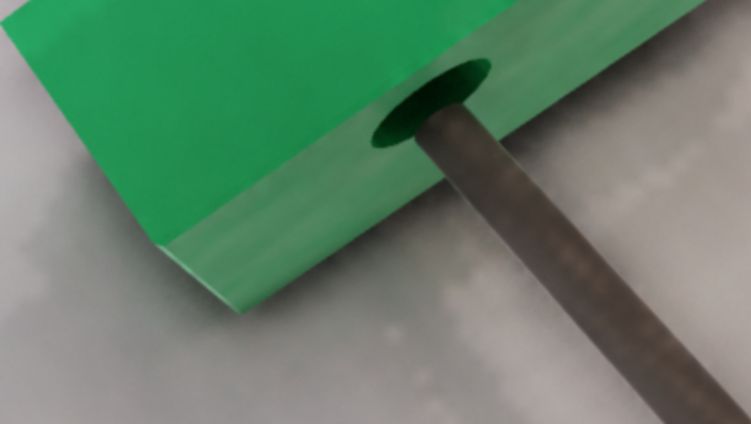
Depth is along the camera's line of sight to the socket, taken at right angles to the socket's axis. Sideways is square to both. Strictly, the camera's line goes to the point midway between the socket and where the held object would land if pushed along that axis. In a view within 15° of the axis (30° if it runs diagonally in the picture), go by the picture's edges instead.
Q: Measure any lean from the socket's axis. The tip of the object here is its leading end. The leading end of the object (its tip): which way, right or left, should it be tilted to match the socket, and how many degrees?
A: Right, 2°
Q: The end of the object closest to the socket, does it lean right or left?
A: It leans left.
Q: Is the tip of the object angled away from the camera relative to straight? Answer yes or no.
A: yes
